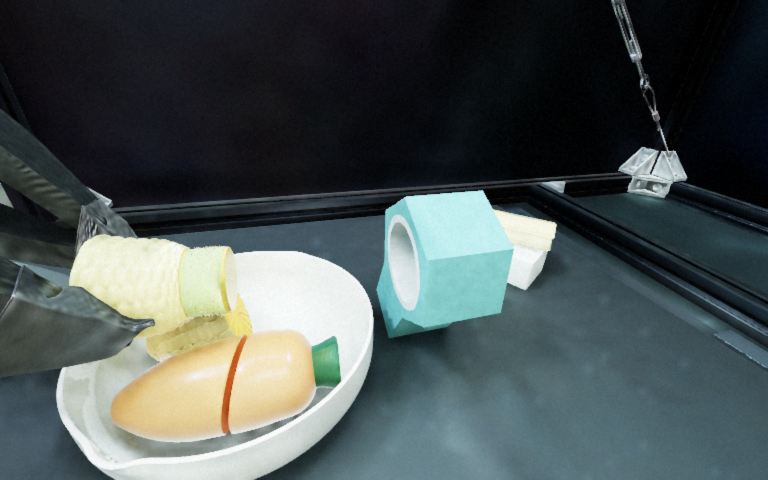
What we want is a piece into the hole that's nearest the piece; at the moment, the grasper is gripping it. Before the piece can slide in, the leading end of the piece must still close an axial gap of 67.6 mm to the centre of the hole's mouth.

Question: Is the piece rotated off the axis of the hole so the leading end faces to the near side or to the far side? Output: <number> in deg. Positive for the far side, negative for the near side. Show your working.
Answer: Leading end at (232,279)
30 mm back along its center line: (140,287)
If it were straight, that would be at (140,290)
The difference has a component of 0.1 px to the far side
At about 1.27 px/mm, that's 0.1 / 1.27 = 0.1 mm
Its tail end leans asin(0.1 / 30) = 0° that way
Answer: 0
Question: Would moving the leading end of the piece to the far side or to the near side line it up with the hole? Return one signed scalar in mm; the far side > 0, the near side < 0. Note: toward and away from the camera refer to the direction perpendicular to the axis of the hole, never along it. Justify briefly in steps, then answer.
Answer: Leading end at (232,279), hole at (401,262)
Gap along the axis ≈ 67.6 mm
Pushed straight in, it lands at (401,257)
Its miss has a component of 0.9 px to the near side
Scale that way ≈ 0.71 px/mm
Offset = 0.9 / 0.71 = 1.3 mm
Answer: 1.3
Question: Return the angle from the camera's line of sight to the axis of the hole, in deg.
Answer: 72°
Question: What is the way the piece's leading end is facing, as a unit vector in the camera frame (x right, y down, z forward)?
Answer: [0.96, -0.07, 0.26]
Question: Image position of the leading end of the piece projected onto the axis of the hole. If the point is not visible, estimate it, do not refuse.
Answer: (233,284)
